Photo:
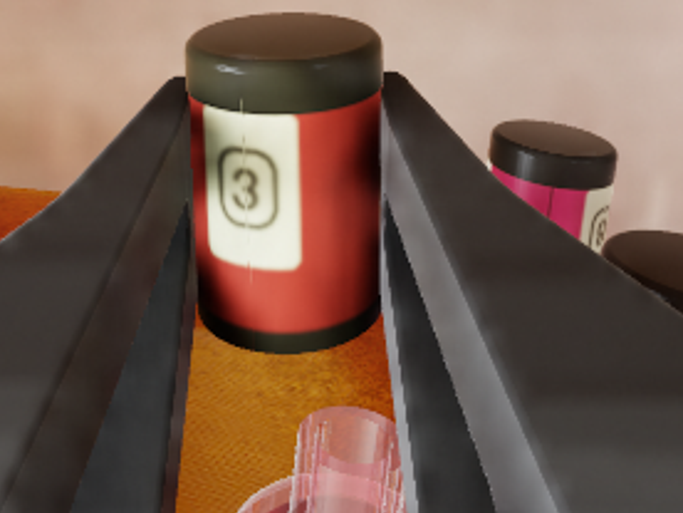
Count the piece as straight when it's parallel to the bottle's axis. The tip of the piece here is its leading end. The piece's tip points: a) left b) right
b
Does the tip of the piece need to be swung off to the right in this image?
No.
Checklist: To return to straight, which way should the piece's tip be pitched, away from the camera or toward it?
The tip should be pitched 4° toward the camera.
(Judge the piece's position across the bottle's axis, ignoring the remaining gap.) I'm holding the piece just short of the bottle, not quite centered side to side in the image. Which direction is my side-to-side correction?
Rightward.
